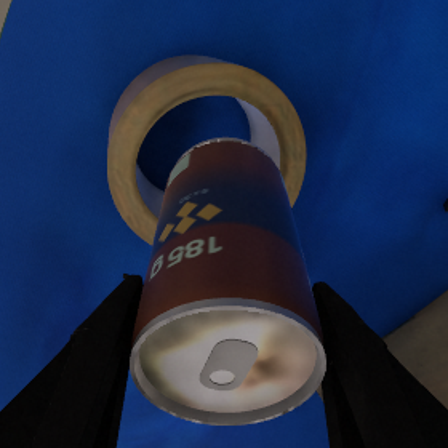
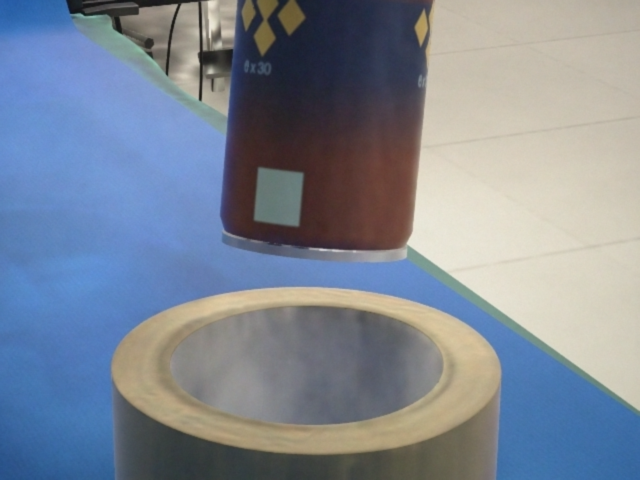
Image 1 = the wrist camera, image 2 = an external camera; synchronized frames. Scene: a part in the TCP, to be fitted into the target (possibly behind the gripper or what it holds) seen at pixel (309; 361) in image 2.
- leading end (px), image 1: x=225, y=189
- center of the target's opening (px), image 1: x=210, y=167
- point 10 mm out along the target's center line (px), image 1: x=214, y=173
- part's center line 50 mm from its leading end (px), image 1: x=226, y=256
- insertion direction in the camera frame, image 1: [-0.22, -0.26, 0.94]
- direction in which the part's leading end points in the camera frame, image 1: [0.01, -0.38, 0.93]
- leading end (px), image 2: x=314, y=247
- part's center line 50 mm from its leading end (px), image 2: x=330, y=63
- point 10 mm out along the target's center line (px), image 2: x=309, y=328
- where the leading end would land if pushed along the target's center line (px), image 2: x=311, y=361
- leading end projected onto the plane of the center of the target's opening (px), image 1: x=209, y=166
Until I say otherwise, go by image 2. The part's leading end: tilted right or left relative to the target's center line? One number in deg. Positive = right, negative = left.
-4
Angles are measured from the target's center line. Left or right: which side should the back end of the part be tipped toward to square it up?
Left
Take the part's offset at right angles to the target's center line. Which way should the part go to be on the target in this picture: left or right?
left
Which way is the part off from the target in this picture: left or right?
right
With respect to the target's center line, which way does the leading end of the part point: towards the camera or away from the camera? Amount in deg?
towards, 15°
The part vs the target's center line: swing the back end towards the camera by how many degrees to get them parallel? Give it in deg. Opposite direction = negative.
15
